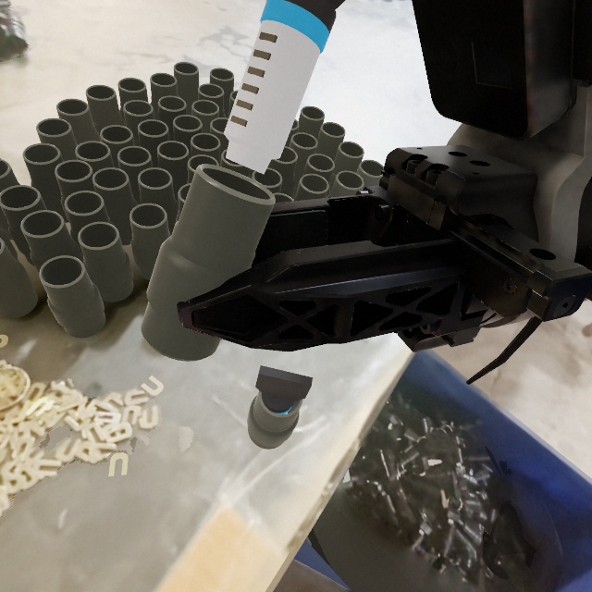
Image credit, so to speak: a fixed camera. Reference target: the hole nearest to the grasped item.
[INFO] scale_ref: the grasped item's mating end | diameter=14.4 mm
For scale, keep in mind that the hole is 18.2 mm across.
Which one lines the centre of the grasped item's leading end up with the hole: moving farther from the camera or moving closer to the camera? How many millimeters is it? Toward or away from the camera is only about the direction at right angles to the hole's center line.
0.0 mm
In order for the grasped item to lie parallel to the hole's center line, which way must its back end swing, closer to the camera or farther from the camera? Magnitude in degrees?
9 degrees closer
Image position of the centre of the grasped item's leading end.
(244, 166)
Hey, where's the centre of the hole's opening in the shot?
(238, 181)
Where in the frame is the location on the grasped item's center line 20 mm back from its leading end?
(274, 83)
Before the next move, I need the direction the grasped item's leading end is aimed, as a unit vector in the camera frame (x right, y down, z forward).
[-0.38, 0.89, 0.25]
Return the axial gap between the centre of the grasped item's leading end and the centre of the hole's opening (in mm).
4.2
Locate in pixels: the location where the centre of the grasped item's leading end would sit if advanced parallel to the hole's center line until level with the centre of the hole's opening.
(238, 182)
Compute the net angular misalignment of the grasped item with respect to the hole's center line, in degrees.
9
